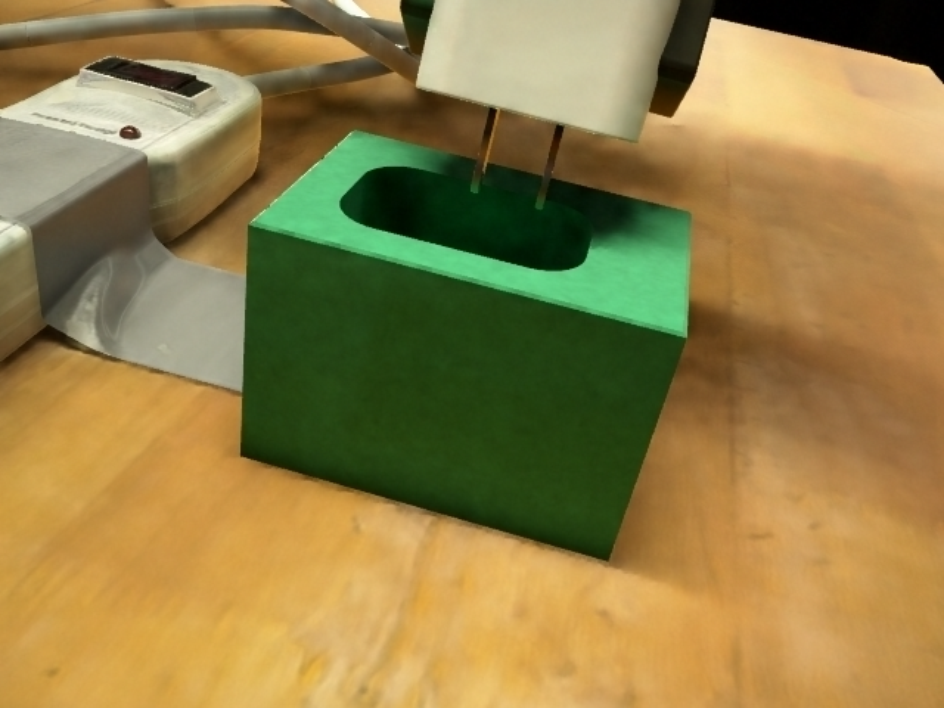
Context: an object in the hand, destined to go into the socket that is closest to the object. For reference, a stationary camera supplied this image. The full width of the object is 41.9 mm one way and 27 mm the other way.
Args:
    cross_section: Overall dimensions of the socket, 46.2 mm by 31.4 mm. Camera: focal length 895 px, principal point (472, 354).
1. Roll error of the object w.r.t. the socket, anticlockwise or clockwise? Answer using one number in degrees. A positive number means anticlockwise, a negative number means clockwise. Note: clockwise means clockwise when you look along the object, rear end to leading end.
3

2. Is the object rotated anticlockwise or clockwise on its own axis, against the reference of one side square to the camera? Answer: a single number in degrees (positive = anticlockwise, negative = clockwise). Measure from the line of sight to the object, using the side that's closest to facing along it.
-3

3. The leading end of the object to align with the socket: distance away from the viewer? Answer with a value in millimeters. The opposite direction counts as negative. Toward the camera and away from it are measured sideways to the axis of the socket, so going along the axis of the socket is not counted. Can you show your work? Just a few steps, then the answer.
Leading end at (506, 200), socket at (470, 214)
Gap along the axis ≈ 1.7 mm
Pushed straight in, it lands at (504, 208)
Its miss has a component of 12.3 px away from the viewer
Scale that way ≈ 2.12 px/mm
Offset = 12.3 / 2.12 = 5.8 mm
Final answer: -5.8

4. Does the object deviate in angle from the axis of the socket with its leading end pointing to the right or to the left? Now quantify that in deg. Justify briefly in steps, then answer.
Leading end at (506, 200)
30 mm back along its center line: (547, 39)
If it were straight, that would be at (538, 42)
The difference has a component of 9.2 px to the right
At about 5.6 px/mm, that's 9.2 / 5.6 = 1.6 mm
Its rear end leans asin(1.6 / 30) = 3° that way, so its leading end points to the left
Final answer: 3° left

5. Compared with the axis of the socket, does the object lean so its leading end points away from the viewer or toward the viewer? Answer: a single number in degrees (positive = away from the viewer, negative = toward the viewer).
-16

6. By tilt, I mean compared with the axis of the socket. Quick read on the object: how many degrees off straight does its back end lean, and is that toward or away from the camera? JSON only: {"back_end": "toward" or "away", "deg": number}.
{"back_end": "away", "deg": 16}

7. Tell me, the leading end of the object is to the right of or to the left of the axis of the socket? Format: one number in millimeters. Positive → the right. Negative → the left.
6.3

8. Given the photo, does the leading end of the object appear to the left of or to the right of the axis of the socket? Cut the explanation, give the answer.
right

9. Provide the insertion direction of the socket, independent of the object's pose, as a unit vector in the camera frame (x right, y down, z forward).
[-0.17, 0.83, 0.54]

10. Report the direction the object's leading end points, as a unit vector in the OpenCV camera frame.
[-0.24, 0.93, 0.28]

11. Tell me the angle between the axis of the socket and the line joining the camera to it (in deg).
66
